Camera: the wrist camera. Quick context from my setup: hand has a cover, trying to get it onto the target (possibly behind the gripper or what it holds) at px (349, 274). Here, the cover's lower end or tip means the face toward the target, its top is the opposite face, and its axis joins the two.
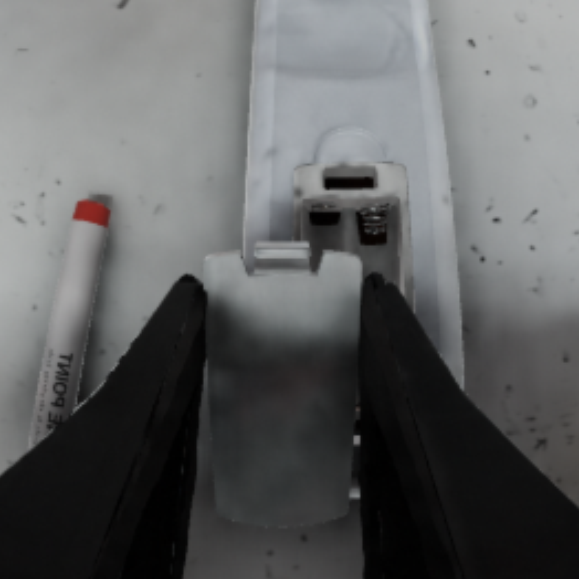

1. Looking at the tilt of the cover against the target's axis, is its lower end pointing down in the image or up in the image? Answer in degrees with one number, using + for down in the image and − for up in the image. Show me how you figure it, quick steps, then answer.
Lower end at (281, 245)
10 mm back along its center line: (282, 266)
If it were straight, that would be at (280, 233)
The difference has a component of 31.3 px down in the image
At about 6.14 px/mm, that's 31.3 / 6.14 = 5.1 mm
Its top leans asin(5.1 / 10) = 31° that way, so its lower end points up in the image
Final answer: -31
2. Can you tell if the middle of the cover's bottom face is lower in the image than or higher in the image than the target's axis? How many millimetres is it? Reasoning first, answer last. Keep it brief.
Lower end at (281, 245), target at (349, 274)
Gap along the axis ≈ 25.1 mm
Pushed straight on, it lands at (285, 267)
Its miss has a component of 8.5 px up in the image
Scale that way ≈ 4.55 px/mm
Offset = 8.5 / 4.55 = 1.9 mm
Final answer: Higher, 1.9 mm
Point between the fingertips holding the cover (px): (283, 309)
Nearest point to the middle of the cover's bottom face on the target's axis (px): (360, 254)
